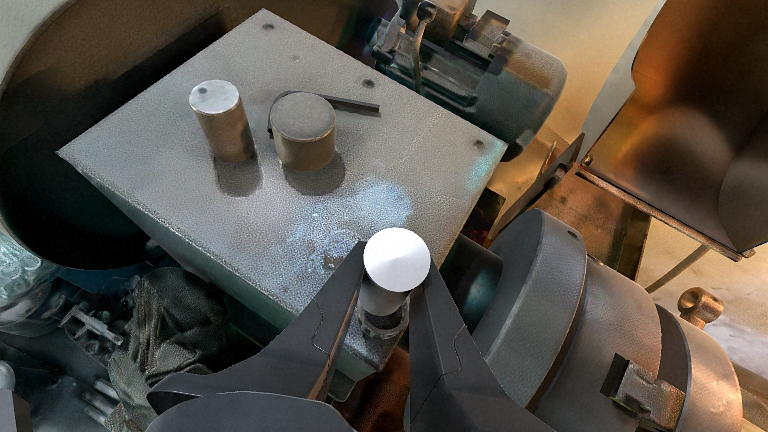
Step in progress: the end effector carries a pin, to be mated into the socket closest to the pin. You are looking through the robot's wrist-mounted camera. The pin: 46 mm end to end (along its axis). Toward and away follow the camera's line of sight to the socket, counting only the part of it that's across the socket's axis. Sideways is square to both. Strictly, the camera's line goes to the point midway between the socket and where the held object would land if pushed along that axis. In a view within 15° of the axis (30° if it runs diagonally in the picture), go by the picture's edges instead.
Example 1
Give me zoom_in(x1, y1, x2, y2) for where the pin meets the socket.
zoom_in(320, 220, 440, 340)
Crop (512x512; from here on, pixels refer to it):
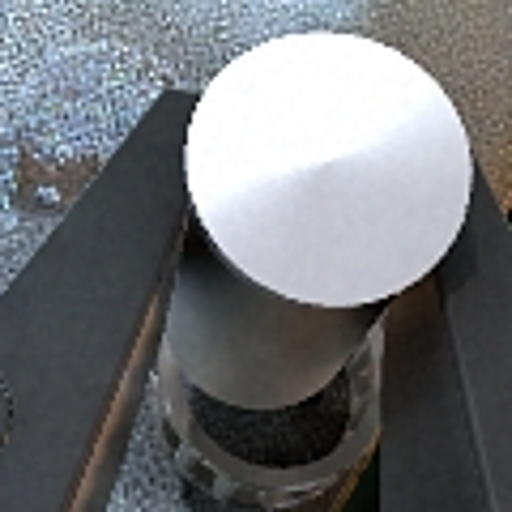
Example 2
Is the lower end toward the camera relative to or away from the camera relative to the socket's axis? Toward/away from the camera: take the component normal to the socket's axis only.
away
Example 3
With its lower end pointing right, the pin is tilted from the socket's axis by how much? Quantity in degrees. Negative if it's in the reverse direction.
0
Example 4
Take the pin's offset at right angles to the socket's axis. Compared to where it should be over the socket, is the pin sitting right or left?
left
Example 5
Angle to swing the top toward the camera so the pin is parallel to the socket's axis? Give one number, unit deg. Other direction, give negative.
-1
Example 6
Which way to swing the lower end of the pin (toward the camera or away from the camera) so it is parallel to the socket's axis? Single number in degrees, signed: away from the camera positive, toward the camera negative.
-1
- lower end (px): (259, 311)
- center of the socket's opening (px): (278, 367)
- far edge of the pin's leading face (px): (306, 230)
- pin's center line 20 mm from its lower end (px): (285, 256)
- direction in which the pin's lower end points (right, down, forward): [-0.12, 0.44, 0.89]
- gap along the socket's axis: 6 mm
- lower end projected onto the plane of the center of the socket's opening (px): (251, 326)
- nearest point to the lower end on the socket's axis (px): (287, 353)
